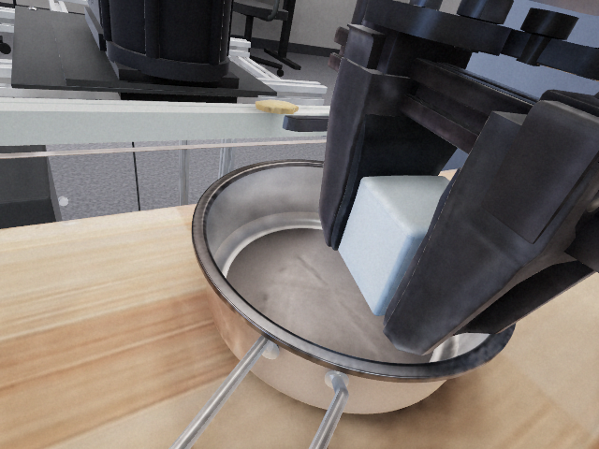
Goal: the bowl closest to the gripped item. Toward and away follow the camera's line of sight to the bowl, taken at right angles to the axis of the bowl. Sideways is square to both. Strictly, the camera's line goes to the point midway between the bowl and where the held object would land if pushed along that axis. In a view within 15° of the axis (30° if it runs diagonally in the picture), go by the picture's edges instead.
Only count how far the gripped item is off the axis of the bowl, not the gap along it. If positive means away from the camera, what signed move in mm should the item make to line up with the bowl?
+15.4 mm
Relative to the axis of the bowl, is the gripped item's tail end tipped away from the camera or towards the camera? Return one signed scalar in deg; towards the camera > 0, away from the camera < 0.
+1.1
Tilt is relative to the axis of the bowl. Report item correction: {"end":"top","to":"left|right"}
{"end":"top","to":"right"}
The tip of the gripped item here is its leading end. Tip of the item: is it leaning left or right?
Right.
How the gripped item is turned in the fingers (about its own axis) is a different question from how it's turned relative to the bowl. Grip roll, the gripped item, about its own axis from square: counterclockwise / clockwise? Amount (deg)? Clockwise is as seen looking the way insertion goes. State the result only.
clockwise, 5.3 deg
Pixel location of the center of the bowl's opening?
(355, 230)
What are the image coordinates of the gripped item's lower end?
(396, 275)
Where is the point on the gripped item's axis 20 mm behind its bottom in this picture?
(425, 211)
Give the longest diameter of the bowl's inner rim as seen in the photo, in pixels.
311 px
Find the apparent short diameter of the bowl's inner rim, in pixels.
176 px
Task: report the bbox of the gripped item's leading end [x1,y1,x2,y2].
[335, 244, 463, 318]
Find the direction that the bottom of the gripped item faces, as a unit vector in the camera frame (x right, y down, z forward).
[-0.17, 0.80, 0.57]
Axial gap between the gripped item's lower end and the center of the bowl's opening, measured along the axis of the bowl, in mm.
2.1 mm
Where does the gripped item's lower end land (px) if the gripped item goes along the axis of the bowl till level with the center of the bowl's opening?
(393, 281)
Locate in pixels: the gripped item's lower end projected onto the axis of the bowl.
(357, 225)
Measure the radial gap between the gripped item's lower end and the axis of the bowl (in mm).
21.5 mm
